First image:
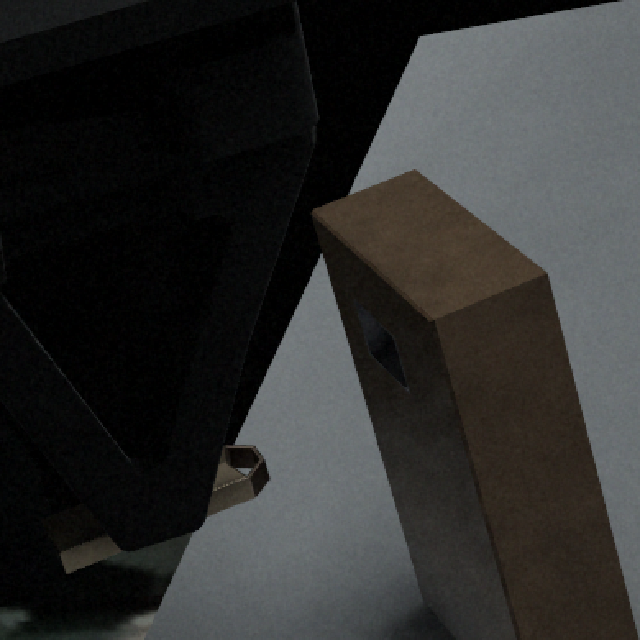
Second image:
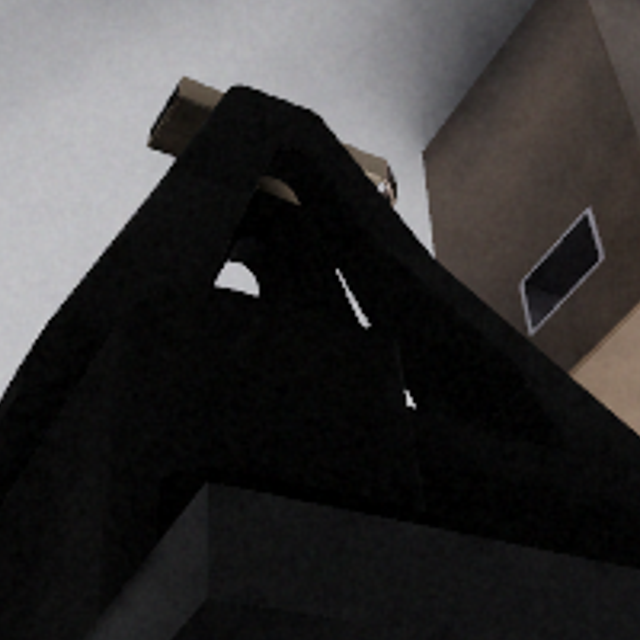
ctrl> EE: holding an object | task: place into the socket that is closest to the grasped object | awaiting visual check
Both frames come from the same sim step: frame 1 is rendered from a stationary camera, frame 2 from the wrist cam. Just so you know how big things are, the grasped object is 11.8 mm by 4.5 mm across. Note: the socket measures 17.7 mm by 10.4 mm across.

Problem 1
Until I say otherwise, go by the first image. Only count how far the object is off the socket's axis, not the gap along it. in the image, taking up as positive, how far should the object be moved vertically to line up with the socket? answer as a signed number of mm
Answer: +10 mm

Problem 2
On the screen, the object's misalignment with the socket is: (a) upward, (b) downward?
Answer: (b) downward

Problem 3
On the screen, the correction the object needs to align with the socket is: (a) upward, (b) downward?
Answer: (a) upward

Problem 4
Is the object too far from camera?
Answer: No

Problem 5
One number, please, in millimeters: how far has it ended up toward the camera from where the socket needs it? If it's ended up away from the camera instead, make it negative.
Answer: +1 mm
